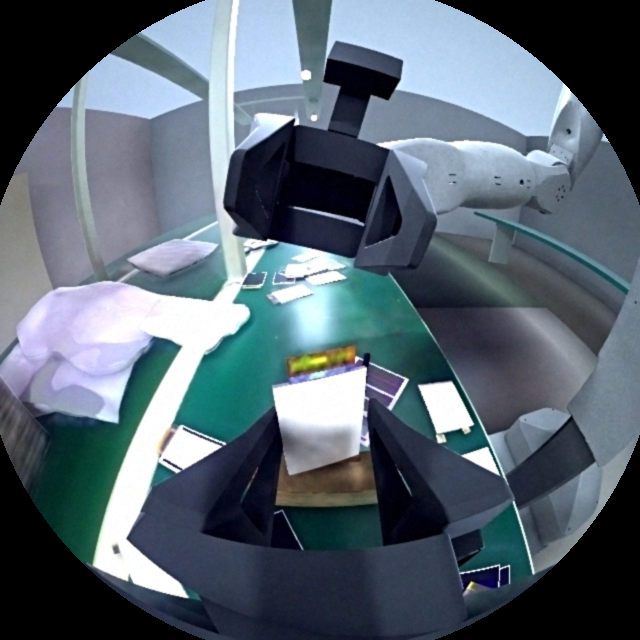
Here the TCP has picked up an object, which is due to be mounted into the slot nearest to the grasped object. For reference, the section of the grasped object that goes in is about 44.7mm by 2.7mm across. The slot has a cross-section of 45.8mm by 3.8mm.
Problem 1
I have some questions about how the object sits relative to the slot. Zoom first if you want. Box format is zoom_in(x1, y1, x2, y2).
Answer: zoom_in(220, 300, 400, 480)
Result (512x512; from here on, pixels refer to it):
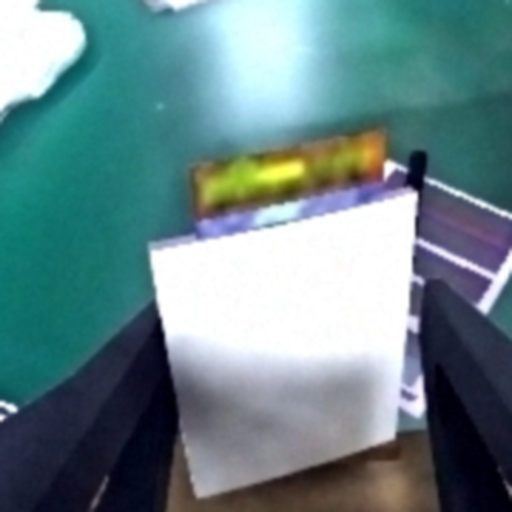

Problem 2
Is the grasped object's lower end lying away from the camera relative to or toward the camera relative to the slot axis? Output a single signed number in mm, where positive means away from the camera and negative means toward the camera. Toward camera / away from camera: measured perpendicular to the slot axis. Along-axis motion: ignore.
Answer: -5.6

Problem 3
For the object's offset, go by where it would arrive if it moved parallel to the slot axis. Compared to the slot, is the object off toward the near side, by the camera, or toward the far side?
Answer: Toward the near side, 5.6 mm.

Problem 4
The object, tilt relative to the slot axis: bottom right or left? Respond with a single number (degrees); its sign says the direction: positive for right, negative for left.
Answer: 1

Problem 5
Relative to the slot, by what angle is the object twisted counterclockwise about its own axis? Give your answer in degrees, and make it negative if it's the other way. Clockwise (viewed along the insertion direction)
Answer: 20

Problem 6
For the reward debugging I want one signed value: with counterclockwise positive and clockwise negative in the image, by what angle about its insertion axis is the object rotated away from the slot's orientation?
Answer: 20°

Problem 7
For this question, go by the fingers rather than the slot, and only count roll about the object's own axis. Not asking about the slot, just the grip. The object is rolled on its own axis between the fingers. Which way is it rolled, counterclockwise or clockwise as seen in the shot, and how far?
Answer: Counterclockwise, 21°

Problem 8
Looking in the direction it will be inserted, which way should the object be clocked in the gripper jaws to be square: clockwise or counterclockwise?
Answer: Clockwise

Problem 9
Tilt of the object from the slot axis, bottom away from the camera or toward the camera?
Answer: toward

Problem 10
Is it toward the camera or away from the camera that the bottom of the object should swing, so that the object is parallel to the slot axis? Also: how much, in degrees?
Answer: away, 16°
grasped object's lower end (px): (297, 466)
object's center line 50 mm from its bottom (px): (294, 286)
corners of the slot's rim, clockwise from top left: (200, 448), (402, 445), (404, 459), (199, 463)
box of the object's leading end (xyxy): [193, 431, 394, 498]
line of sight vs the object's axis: 37°
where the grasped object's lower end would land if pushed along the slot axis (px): (297, 479)
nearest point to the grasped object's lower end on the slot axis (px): (302, 443)
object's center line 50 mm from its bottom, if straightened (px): (297, 348)
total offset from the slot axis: 5.7 mm
